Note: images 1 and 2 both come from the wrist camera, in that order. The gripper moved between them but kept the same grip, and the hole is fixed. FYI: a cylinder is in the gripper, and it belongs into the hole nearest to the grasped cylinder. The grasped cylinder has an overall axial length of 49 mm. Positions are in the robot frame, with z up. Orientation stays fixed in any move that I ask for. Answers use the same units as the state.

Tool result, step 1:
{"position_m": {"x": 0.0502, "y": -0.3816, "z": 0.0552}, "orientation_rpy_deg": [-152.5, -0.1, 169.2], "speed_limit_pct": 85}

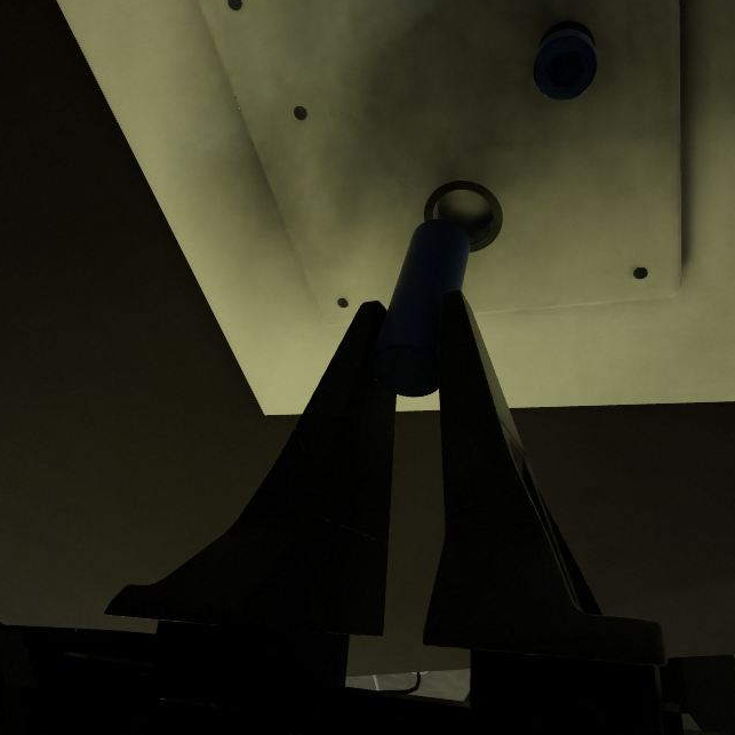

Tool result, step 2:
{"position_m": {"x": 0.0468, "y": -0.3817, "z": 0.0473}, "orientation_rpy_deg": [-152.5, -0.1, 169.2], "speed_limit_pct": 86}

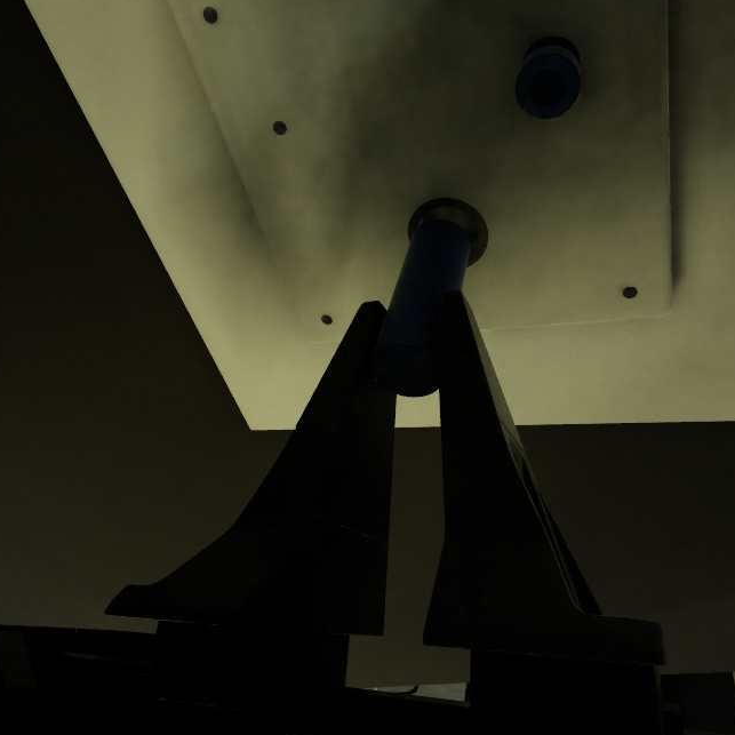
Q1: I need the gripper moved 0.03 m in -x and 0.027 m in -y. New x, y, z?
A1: {"x": 0.0168, "y": -0.4087, "z": 0.0473}
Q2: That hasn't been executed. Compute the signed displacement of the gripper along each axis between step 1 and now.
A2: {"x": -0.0034, "y": -0.0001, "z": -0.0079}
